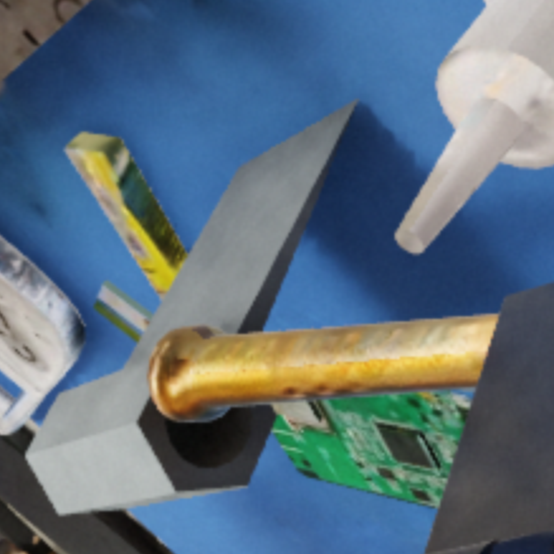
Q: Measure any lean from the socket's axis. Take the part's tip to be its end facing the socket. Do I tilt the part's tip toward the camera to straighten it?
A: No.
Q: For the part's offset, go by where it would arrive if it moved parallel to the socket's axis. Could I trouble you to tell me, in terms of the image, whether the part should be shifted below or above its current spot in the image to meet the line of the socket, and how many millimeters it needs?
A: Below, 8.3 mm
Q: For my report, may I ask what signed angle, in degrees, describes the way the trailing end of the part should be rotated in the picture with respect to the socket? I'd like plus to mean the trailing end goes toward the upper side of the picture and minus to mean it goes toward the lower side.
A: +9°
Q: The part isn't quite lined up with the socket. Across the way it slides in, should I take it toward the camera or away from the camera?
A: away
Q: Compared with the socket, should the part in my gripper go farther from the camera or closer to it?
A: It should go farther from the camera.
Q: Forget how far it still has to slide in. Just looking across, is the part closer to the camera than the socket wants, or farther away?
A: closer
